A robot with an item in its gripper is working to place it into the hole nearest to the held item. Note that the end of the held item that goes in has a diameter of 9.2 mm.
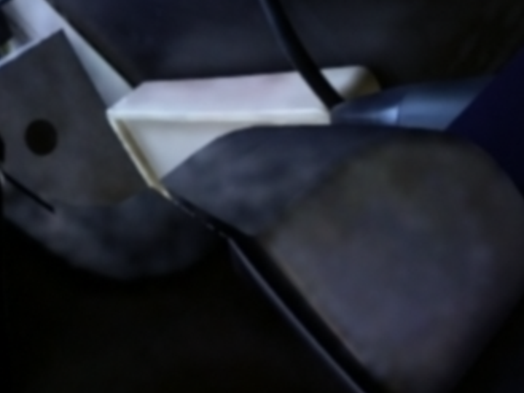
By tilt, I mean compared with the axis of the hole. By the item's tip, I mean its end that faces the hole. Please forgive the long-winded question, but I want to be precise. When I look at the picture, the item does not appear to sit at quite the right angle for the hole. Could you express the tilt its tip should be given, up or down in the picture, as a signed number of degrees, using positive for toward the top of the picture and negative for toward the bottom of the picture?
-3°
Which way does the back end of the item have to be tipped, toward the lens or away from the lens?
Away from the lens
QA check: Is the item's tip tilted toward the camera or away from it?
The tip is tilted 15° away from the camera.
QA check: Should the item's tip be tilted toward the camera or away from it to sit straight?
The tip should be tilted 15° toward the camera.
